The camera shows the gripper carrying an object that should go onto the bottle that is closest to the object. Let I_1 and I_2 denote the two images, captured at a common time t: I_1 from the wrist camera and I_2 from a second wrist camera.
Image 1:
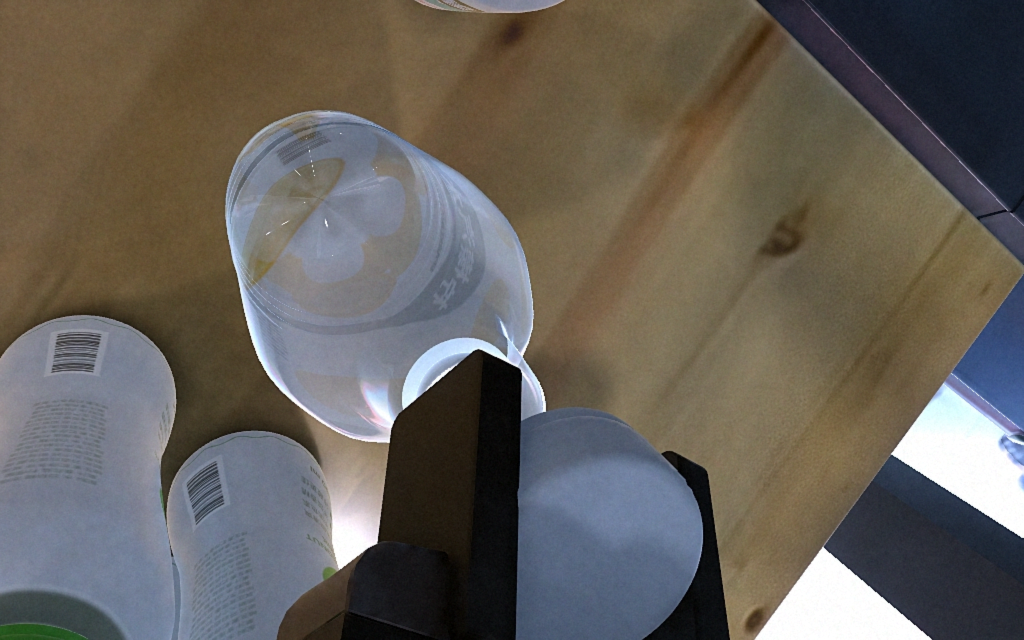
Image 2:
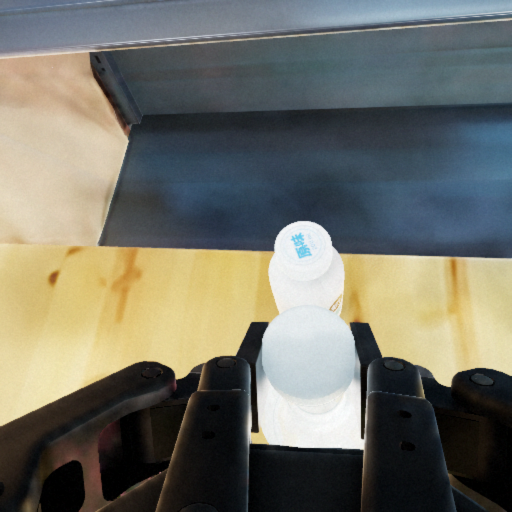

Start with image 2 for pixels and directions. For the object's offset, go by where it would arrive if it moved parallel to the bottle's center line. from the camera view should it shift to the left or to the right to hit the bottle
to the right
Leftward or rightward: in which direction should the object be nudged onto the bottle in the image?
Rightward
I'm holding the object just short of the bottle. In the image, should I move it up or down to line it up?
down
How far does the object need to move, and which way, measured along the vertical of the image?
2.3 mm toward the bottom
